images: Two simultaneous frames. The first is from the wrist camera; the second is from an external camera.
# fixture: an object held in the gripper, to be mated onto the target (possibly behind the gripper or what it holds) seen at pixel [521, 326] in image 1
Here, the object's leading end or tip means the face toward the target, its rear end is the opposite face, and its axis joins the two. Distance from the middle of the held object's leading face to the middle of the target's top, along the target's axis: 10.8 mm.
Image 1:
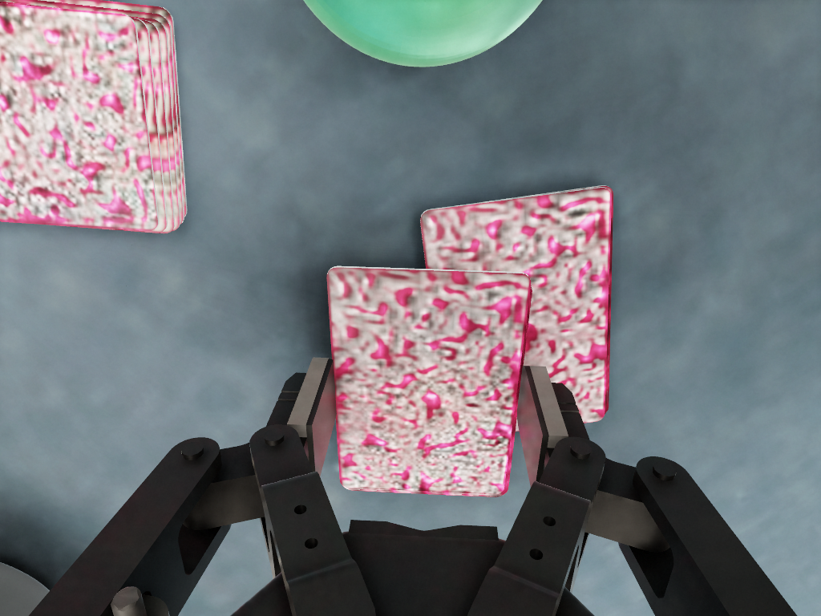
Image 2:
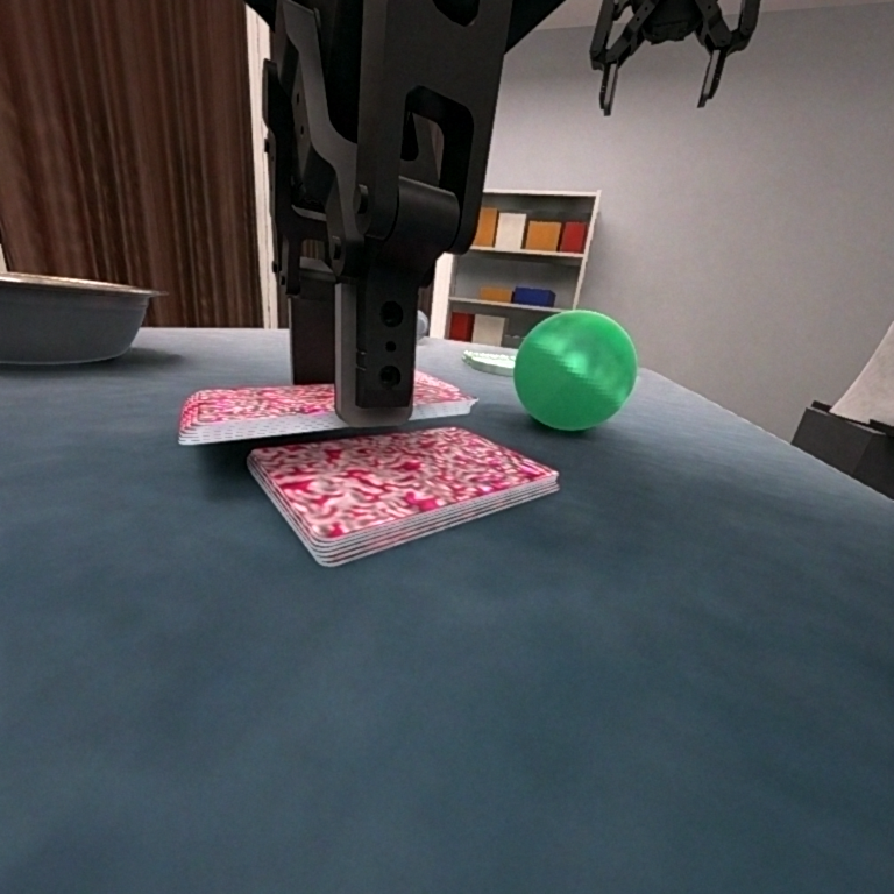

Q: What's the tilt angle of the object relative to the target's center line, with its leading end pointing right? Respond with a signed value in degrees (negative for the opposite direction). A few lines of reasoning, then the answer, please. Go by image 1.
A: Leading end at (429, 395)
10 mm back along its center line: (428, 415)
If it were straight, that would be at (431, 414)
The difference has a component of 3.0 px left
At about 3.15 px/mm, that's 3.0 / 3.15 = 1.0 mm
Its rear end leans asin(1.0 / 10) = 6° that way, so its leading end points right
Answer: 6

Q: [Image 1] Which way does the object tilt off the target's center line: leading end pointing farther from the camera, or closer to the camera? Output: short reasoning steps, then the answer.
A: If it were straight, the object would be seen about 35° from end-on
It's seen about 38° from end-on
Its rear end leans 38 - 35 = 3° farther from the camera, so its leading end points closer to the camera
Answer: Closer

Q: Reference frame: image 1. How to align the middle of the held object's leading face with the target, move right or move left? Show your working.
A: Leading end at (429, 395), target at (521, 326)
Gap along the axis ≈ 10.8 mm
Pushed straight on, it lands at (427, 378)
Its miss has a component of 104.4 px left
Scale that way ≈ 2.93 px/mm
Offset = 104.4 / 2.93 = 35.6 mm
Answer: Right

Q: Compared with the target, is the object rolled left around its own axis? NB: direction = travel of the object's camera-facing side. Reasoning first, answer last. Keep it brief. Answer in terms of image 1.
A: Across its leading end, its midline runs from (340, 393) to (518, 398)
Matched to the target, that would run from (341, 402) to (519, 389)
So it's rolled about 7° right
Answer: No

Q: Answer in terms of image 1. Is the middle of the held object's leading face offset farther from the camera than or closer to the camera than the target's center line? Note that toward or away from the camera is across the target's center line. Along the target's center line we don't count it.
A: Farther

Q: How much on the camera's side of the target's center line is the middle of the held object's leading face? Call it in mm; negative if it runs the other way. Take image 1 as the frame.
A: -10.6
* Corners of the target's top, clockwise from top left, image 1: (418, 210), (614, 184), (605, 422), (446, 441)
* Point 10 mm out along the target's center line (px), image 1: (528, 341)
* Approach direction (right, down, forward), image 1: [-0.03, -0.43, 0.90]
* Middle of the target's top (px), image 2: (413, 462)
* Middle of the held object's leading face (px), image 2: (328, 408)
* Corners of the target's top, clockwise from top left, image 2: (246, 449), (456, 425), (564, 473), (318, 543)
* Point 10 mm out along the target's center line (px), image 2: (416, 434)
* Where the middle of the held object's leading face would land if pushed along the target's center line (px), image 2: (327, 436)
